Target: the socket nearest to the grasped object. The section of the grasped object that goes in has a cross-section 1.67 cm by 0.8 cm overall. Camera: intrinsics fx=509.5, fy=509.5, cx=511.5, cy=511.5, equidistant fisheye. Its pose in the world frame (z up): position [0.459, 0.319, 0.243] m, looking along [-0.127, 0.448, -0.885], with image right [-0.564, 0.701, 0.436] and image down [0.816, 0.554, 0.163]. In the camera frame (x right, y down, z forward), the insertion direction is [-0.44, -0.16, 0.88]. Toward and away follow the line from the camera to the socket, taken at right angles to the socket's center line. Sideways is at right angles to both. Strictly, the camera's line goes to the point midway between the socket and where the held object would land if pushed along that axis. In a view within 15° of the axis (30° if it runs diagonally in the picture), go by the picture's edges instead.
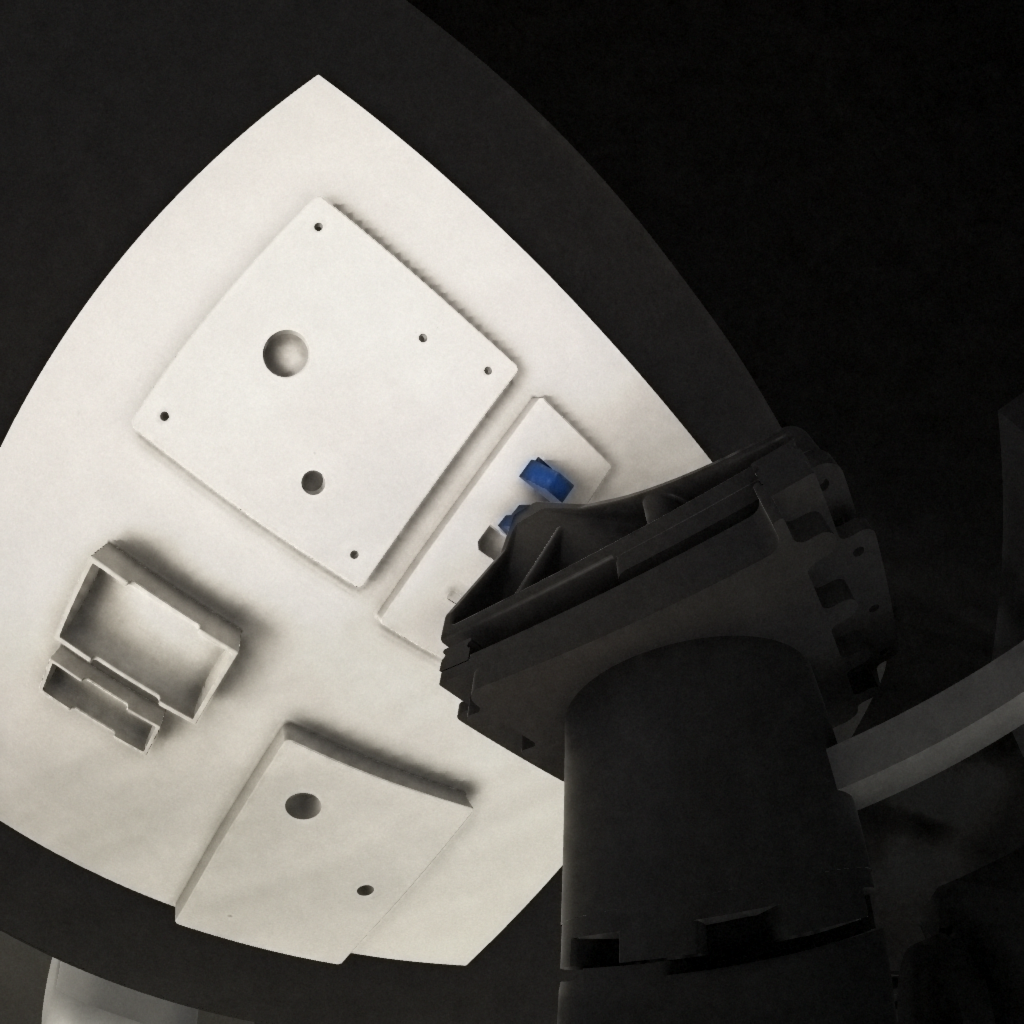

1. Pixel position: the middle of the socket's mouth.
(499, 547)
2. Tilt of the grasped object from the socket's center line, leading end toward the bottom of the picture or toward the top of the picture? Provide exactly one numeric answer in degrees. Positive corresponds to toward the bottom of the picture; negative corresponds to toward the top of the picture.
11
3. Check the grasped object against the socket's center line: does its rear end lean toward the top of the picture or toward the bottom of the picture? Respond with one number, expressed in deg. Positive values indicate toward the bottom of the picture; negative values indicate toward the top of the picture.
-11
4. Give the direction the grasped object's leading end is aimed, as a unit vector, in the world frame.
[0.20, -0.01, -0.98]
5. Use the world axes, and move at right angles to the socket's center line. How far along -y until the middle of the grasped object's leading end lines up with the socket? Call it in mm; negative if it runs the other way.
0
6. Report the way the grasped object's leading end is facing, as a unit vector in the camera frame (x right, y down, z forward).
[-0.55, 0.00, 0.84]
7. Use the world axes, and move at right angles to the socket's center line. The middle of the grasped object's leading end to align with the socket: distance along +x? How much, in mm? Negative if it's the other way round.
9
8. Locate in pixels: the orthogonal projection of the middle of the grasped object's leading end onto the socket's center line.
(502, 549)
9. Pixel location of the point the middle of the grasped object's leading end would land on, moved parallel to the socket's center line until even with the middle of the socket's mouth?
(512, 530)
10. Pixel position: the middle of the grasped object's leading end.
(515, 531)
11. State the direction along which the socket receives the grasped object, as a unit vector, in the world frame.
[0.00, 0.00, -1.00]
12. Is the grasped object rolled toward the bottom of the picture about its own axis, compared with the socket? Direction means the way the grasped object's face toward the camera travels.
no
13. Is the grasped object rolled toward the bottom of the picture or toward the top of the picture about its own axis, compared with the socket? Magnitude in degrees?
10° up
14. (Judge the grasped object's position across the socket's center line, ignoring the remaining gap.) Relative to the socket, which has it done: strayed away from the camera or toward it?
away
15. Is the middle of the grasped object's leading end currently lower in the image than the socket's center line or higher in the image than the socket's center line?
higher
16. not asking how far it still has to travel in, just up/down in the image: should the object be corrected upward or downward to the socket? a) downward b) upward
a
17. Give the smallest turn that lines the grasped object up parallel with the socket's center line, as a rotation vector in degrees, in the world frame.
[1, 12, 0]
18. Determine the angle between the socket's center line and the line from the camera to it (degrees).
28
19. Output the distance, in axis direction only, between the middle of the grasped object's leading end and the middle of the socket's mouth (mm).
2
